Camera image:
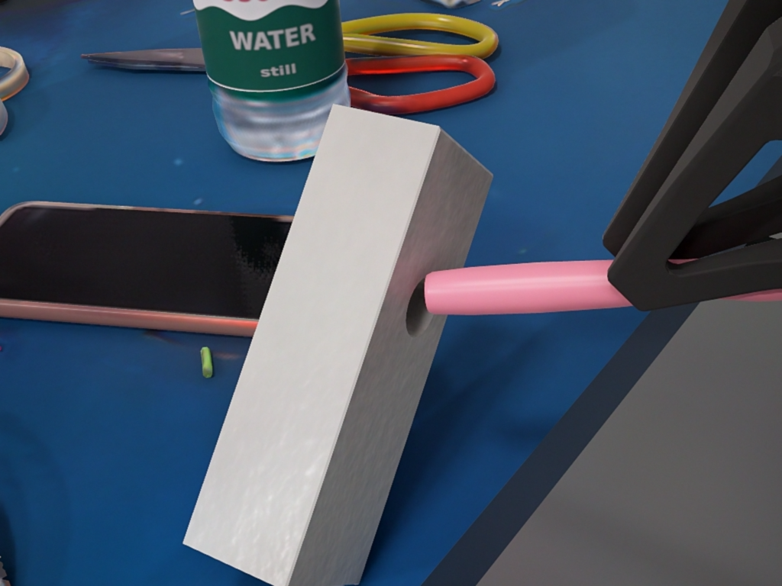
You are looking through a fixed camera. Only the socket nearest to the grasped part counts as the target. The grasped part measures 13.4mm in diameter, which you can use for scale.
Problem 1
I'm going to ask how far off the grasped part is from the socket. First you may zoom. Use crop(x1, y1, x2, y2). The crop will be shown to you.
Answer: crop(390, 200, 660, 470)
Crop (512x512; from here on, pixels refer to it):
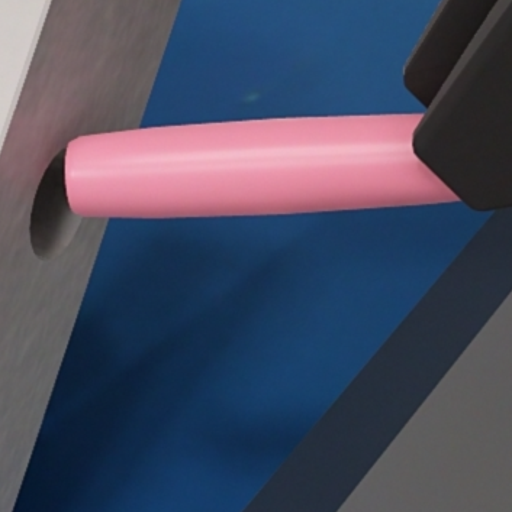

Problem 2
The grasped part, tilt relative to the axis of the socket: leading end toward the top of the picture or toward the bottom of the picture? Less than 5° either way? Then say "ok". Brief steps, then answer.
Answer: Leading end at (73, 177)
30 mm back along its center line: (279, 166)
If it were straight, that would be at (261, 231)
The difference has a component of 68.9 px toward the top of the picture
At about 7.11 px/mm, that's 68.9 / 7.11 = 9.7 mm
Its back end leans asin(9.7 / 30) = 19° that way, so its leading end points toward the bottom of the picture
Answer: down

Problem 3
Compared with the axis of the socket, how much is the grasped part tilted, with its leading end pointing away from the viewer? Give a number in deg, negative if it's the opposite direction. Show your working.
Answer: If it were straight, the grasped part would be seen about 65° from end-on
It's seen about 78° from end-on
Its back end leans 78 - 65 = 13° away from the viewer, so its leading end points toward the viewer
Answer: -13

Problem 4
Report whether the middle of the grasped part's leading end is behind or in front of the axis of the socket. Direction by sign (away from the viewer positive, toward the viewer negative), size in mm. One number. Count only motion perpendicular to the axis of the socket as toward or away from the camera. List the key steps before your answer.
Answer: Leading end at (73, 177), socket at (60, 202)
Gap along the axis ≈ 4.0 mm
Pushed straight in, it lands at (49, 170)
Its miss has a component of 20.1 px toward the viewer
Scale that way ≈ 2.93 px/mm
Offset = 20.1 / 2.93 = 6.9 mm
Answer: -6.9

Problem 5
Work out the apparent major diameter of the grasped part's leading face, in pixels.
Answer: 81 px

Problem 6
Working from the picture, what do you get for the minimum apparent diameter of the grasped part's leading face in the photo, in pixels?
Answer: 17 px

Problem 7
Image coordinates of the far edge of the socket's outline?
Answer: (84, 209)

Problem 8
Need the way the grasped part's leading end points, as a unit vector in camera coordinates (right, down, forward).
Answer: [-0.97, 0.05, 0.24]

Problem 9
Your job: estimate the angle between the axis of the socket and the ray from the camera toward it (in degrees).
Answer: 65°

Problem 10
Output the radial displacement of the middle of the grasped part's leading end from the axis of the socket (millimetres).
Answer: 8.1 mm
